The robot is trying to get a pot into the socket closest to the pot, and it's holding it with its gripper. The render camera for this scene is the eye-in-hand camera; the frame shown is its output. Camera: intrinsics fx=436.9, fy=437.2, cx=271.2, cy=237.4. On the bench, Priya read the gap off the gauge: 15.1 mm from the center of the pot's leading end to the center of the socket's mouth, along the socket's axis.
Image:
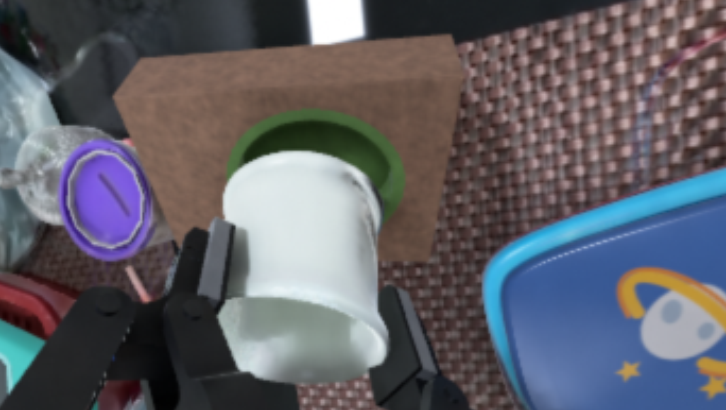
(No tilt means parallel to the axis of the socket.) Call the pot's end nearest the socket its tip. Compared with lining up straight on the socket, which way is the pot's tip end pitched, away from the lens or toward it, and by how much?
Toward the lens, 4°

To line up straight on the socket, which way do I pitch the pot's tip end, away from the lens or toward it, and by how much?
Away from the lens, 4°

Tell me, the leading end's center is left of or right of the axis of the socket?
left

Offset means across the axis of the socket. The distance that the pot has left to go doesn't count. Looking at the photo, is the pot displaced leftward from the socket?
Yes

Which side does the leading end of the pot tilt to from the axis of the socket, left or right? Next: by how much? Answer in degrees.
0 deg

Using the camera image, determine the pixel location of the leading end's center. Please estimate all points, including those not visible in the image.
(302, 209)

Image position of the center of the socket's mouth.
(313, 186)

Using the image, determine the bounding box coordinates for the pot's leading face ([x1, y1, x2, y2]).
[225, 148, 383, 255]

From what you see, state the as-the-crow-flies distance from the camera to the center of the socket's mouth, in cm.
19.2 cm

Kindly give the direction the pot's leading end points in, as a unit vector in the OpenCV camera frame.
[0.14, -0.78, 0.61]

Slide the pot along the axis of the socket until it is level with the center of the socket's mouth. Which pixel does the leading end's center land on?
(305, 185)
